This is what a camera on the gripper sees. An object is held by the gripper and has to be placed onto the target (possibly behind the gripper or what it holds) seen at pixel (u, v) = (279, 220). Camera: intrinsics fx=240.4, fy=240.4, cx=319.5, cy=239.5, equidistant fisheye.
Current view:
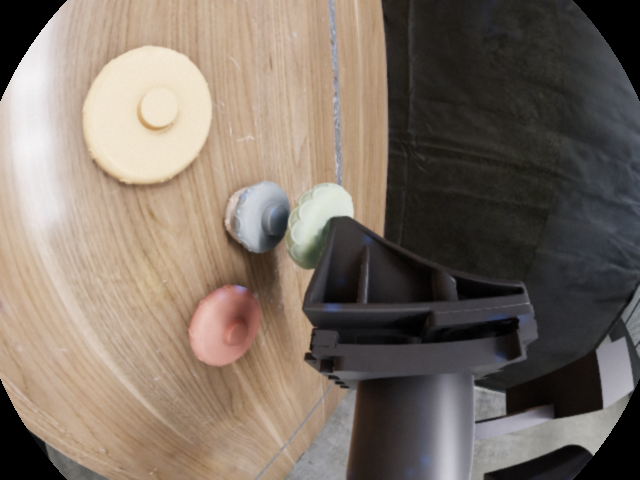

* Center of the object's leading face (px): (314, 223)
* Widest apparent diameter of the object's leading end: 81 px
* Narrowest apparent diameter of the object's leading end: 48 px
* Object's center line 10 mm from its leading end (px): (324, 228)
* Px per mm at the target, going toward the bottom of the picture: 1.2
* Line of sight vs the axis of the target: 50°
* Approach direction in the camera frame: [-0.85, -0.20, 0.49]
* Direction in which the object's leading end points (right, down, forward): [-0.76, -0.37, 0.54]
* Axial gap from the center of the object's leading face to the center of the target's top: 29.6 mm
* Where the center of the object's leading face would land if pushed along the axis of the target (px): (284, 217)
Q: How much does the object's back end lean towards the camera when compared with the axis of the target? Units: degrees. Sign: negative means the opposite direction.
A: 5
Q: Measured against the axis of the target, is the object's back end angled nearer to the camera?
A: Yes
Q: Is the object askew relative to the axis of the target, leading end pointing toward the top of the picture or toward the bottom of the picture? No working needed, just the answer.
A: Up
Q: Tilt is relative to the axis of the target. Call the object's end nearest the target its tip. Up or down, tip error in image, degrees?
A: Up 10°
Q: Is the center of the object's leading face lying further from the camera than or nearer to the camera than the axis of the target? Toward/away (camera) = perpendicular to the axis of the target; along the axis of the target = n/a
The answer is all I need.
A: Further
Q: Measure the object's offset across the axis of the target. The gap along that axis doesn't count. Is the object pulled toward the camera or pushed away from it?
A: pushed
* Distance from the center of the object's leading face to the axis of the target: 6.1 mm
